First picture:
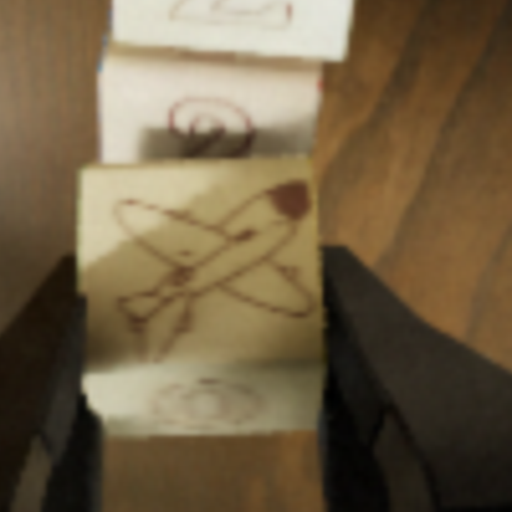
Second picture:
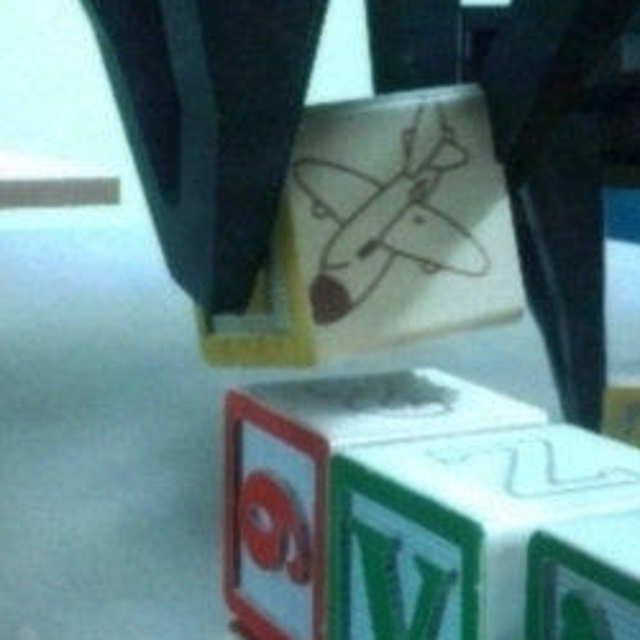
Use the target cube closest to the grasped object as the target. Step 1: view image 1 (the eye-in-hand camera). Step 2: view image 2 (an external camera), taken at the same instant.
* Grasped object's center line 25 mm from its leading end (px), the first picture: [205, 371]
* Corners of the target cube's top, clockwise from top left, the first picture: [97, 69], [324, 90], [304, 219], [100, 200]
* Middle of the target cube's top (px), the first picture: [206, 149]
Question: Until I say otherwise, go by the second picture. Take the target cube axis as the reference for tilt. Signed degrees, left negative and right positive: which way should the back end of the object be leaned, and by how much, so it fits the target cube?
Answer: +10°
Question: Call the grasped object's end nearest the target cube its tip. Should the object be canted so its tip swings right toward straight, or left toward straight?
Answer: Left
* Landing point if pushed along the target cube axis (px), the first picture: [203, 175]
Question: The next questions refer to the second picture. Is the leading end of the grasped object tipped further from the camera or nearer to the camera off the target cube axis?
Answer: Nearer
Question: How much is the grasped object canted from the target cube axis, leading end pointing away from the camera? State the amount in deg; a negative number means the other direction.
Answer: -6
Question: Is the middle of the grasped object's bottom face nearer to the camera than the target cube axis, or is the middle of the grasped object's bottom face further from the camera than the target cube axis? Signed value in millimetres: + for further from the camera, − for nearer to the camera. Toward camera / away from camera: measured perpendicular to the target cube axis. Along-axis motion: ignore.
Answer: 6
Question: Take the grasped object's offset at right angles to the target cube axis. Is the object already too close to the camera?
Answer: No
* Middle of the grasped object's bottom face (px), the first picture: [200, 204]
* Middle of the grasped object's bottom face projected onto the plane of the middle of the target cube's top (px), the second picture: [360, 386]
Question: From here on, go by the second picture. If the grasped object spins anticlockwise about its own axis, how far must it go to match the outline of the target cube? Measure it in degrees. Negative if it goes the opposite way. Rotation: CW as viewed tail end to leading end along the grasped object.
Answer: -4
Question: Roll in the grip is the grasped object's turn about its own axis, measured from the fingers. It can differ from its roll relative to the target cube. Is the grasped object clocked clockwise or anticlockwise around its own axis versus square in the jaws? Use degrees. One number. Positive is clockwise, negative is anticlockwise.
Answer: -1
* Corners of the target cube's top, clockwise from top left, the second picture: [223, 383], [429, 365], [554, 411], [324, 435]
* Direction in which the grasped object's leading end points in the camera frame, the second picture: [0.16, 0.99, 0.01]
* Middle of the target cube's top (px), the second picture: [382, 396]
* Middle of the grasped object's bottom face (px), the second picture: [360, 346]
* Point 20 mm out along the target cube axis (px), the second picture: [385, 234]
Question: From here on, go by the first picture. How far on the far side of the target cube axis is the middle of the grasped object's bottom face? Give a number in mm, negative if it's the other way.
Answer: 6
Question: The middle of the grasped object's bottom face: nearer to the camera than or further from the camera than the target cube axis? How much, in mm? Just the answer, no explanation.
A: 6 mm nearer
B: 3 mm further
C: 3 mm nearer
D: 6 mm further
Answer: D
